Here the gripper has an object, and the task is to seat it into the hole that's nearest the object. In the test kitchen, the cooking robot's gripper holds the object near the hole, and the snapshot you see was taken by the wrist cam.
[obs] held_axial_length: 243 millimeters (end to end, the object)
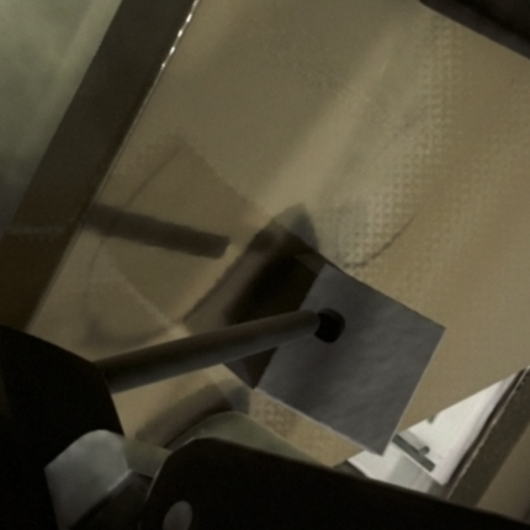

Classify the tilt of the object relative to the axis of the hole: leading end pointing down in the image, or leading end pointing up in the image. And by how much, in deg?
9 degrees up

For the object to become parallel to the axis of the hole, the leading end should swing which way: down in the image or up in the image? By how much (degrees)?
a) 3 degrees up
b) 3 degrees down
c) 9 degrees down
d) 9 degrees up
c

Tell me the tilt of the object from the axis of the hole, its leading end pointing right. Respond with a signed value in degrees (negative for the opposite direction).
+19

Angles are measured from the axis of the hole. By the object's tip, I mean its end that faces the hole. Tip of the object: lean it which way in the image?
Left

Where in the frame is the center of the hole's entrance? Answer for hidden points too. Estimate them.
[328, 325]

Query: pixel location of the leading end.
[308, 322]

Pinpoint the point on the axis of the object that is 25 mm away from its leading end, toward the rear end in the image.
[285, 328]

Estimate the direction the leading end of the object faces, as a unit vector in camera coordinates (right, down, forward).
[0.15, 0.08, 0.99]

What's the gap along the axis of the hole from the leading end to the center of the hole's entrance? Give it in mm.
Hard to tell when looking along the axis: roughly 0 to 25 mm. A look from the side would help.

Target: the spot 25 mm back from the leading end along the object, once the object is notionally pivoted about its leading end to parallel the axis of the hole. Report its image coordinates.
[315, 314]

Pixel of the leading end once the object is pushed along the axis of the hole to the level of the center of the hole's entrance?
[306, 324]
